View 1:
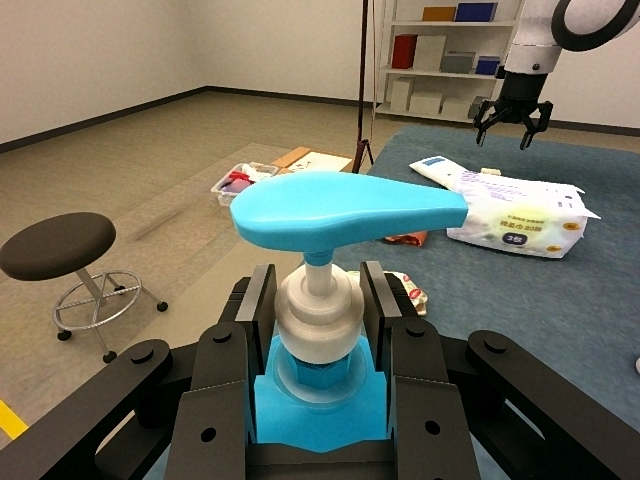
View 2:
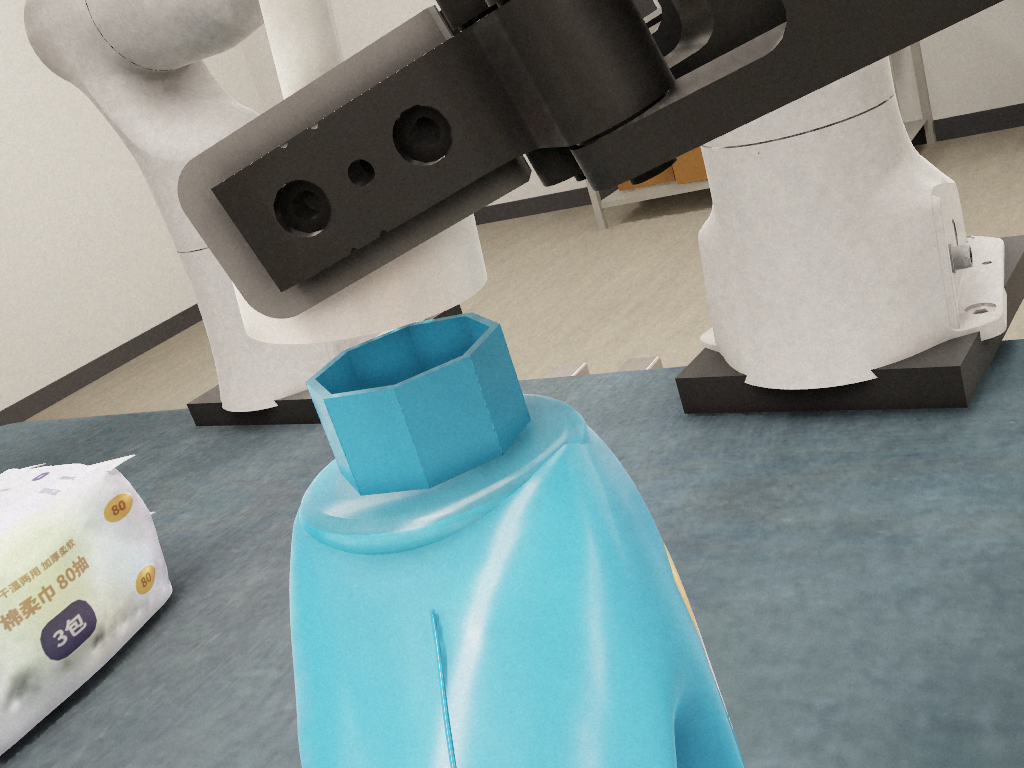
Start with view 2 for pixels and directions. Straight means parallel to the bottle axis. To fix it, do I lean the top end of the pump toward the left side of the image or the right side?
Left side

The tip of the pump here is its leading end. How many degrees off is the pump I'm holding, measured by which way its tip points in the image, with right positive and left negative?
-6°

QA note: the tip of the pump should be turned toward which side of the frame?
Right

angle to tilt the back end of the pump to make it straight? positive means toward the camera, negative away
-2°

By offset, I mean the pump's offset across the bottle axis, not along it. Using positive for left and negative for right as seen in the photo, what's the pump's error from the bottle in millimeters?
+2.1 mm

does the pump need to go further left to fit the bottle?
no

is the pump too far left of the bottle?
yes

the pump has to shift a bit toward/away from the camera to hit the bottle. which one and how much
toward, 0.8 mm
